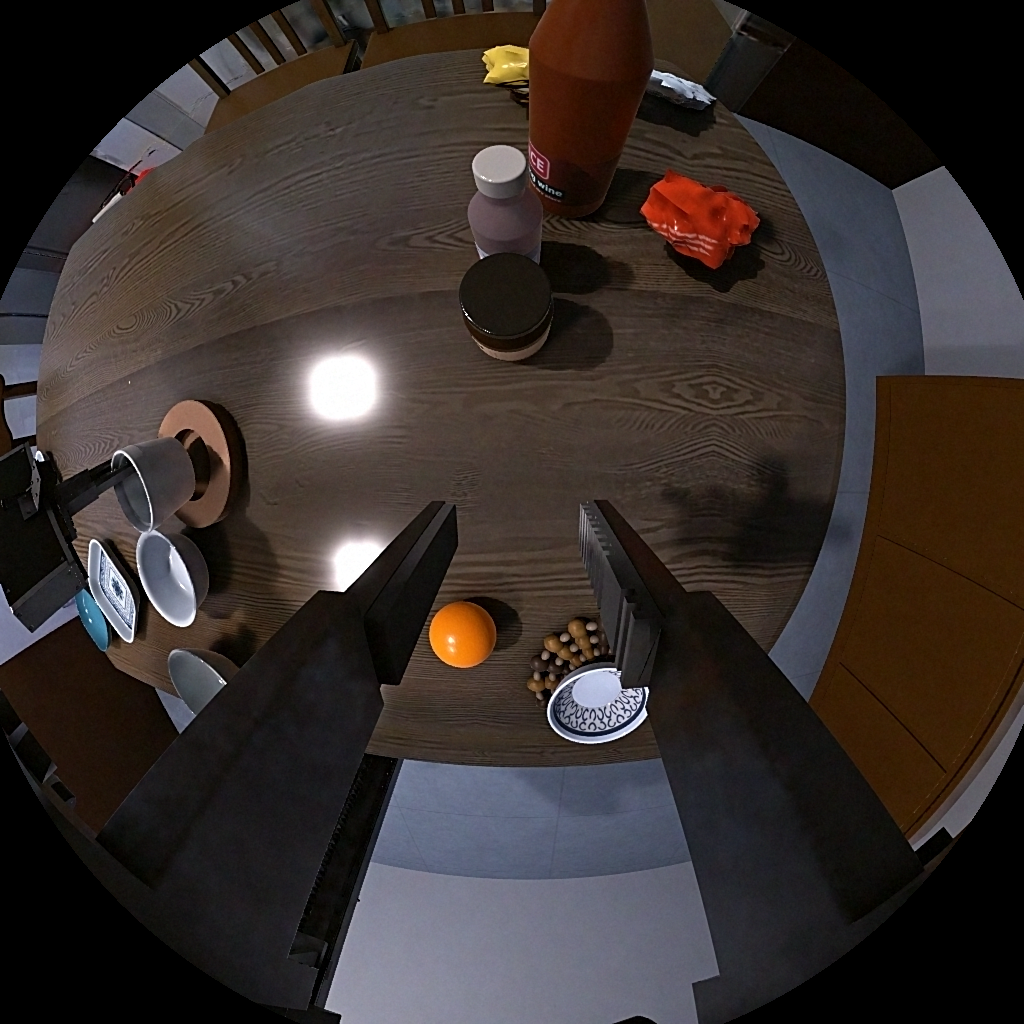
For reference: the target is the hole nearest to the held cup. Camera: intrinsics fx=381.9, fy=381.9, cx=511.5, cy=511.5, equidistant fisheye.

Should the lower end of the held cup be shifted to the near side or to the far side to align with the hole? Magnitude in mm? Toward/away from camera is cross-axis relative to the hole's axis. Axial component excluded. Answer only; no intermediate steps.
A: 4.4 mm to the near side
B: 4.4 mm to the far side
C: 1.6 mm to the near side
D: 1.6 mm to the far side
A
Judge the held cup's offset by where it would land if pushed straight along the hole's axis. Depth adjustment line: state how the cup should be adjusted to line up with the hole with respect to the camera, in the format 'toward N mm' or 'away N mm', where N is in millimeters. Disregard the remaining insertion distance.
toward 4.4 mm
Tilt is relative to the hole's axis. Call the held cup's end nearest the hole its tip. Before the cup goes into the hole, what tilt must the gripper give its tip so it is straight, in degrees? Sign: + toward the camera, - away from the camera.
-7°
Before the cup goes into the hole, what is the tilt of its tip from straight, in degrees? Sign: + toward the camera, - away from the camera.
+7°
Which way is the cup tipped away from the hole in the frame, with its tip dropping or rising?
rising
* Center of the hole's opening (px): [188, 465]
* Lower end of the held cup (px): [177, 468]
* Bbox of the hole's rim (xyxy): [168, 428, 210, 500]
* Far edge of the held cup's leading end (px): [163, 471]
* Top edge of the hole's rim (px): [183, 429]
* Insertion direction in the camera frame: [0.04, -0.25, 0.97]
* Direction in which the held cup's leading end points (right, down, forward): [0.14, -0.43, 0.89]
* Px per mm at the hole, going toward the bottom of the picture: 0.9
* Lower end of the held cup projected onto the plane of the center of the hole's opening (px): [186, 466]
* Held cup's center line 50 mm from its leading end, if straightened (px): [142, 477]
